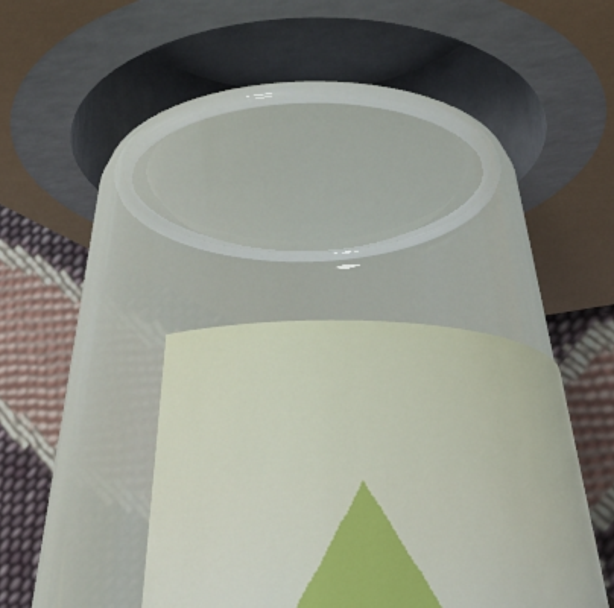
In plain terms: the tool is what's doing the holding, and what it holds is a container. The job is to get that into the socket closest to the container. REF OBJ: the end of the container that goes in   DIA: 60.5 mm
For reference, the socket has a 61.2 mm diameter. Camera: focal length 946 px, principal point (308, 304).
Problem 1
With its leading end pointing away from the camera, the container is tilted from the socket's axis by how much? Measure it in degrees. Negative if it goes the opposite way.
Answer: 0

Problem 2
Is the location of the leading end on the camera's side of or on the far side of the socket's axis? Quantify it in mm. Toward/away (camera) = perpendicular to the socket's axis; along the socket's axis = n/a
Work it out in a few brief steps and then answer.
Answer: Leading end at (300, 178), socket at (308, 158)
Gap along the axis ≈ -0.4 mm
Pushed straight in, it lands at (300, 181)
Its miss has a component of 22.6 px away from the camera
Scale that way ≈ 3.37 px/mm
Offset = 22.6 / 3.37 = 6.7 mm
=> 6.7 mm to the far side

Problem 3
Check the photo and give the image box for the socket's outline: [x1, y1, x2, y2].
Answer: [72, 17, 546, 246]

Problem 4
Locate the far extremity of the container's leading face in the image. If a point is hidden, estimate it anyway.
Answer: (302, 252)

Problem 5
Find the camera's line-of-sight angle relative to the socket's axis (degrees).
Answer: 62

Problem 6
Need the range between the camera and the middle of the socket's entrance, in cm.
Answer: 12.6 cm

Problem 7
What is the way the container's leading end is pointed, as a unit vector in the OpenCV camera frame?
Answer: [-0.04, -0.94, 0.33]

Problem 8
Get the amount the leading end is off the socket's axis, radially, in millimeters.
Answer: 6.8
